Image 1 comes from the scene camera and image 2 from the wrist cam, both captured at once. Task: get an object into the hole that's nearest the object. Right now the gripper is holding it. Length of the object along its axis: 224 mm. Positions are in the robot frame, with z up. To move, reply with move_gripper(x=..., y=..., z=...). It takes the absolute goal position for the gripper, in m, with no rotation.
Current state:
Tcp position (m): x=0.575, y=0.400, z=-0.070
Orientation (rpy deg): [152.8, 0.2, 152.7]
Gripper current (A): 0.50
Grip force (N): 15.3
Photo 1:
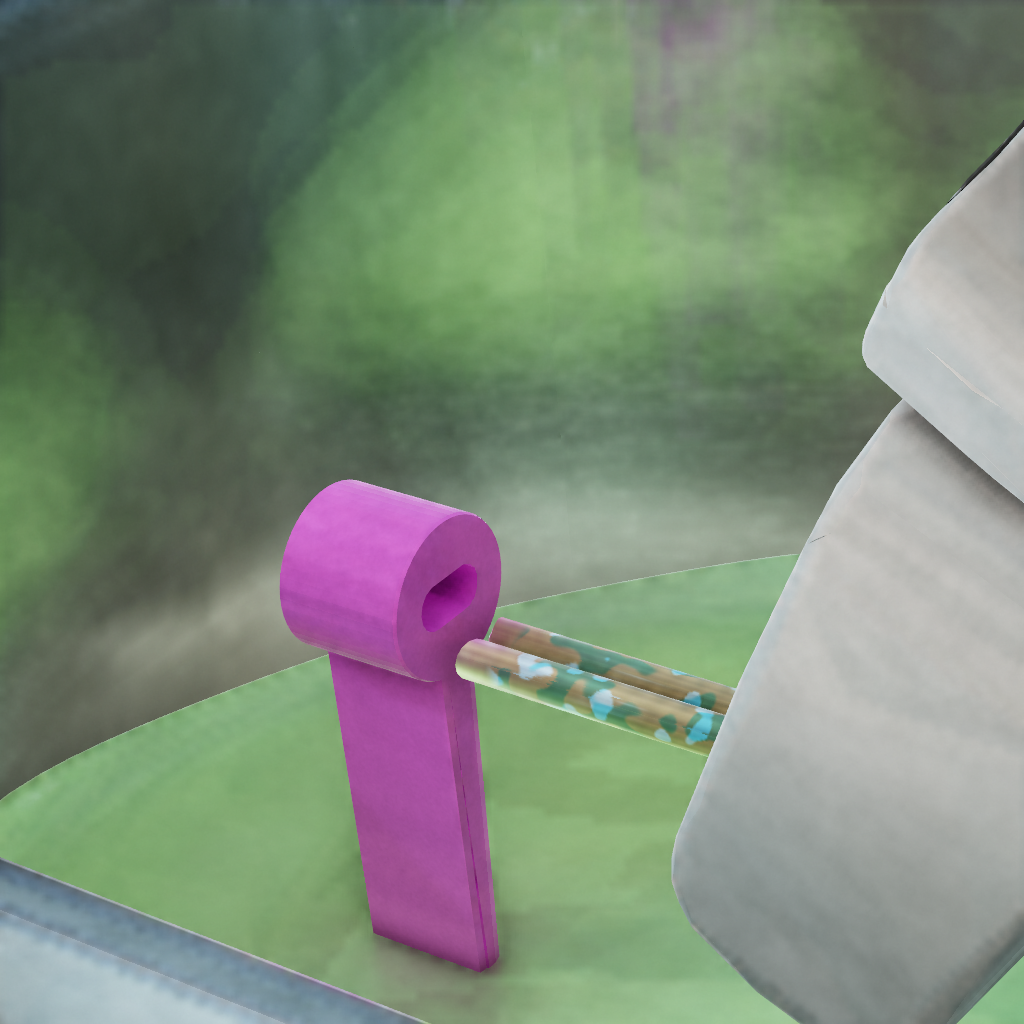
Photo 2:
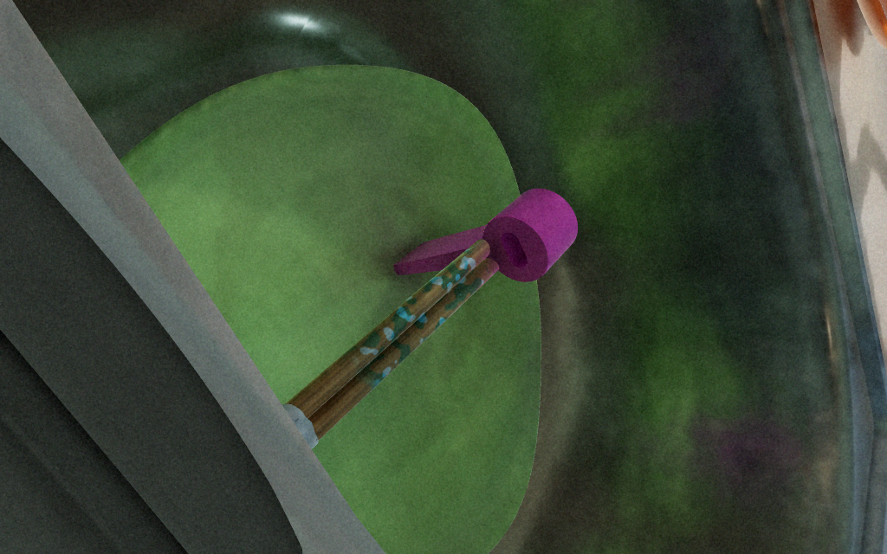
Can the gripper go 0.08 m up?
move_gripper(x=0.575, y=0.400, z=0.010)
